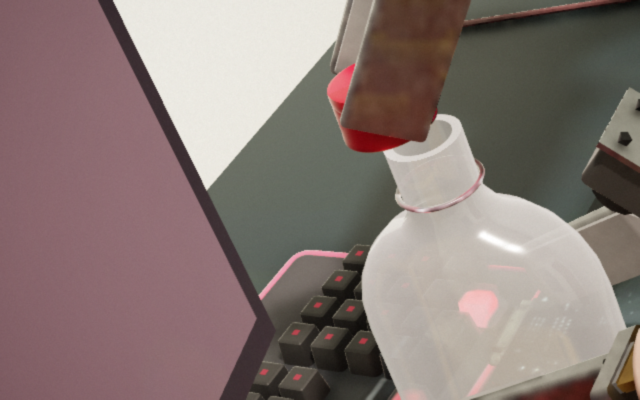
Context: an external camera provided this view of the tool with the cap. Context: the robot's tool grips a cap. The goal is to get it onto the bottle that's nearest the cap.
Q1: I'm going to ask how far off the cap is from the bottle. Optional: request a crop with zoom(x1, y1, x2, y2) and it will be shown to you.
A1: zoom(310, 0, 570, 260)
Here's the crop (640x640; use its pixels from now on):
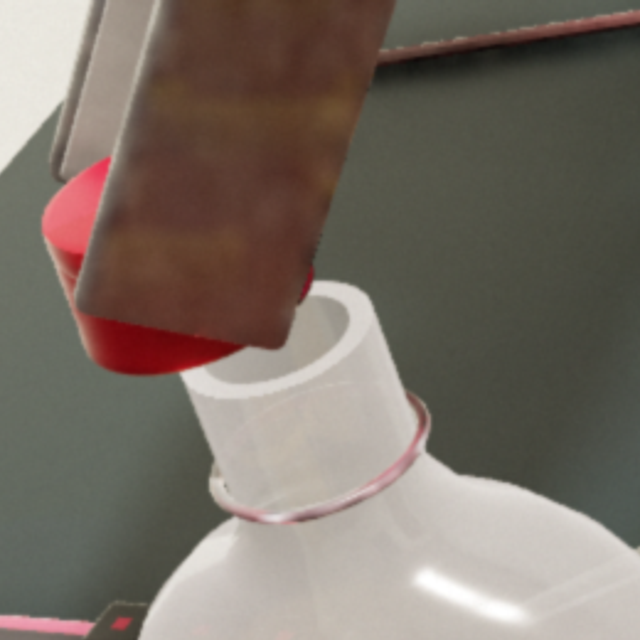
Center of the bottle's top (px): (276, 338)
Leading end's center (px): (198, 307)
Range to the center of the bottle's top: 44.9 cm
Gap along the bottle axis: 2 mm
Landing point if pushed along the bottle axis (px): (204, 321)

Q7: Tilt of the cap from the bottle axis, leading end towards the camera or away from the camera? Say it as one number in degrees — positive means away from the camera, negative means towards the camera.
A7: -1

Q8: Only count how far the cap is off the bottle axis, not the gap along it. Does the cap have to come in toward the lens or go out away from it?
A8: in

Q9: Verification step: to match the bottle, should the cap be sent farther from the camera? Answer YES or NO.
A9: NO

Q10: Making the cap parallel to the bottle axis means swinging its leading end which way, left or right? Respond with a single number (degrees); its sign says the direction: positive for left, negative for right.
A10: -1

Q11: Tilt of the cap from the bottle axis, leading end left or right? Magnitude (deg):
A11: Left, 1 degree
